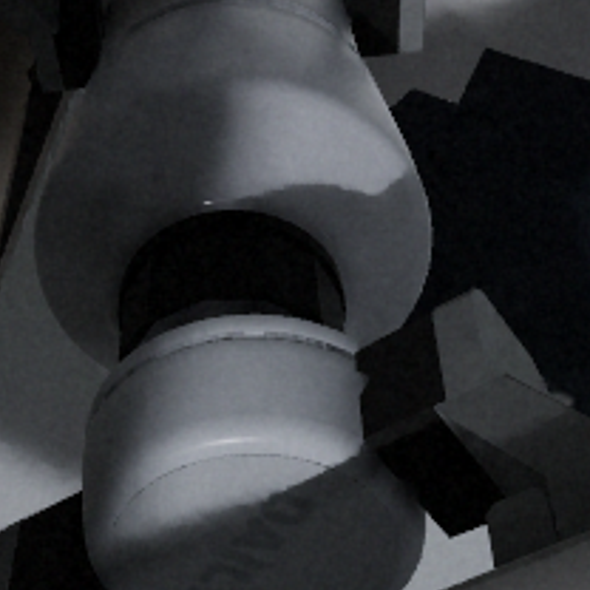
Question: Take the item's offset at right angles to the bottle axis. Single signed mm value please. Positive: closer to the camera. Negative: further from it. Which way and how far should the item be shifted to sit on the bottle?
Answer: -17.8
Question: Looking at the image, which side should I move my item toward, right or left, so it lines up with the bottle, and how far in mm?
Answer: Left, 2.2 mm
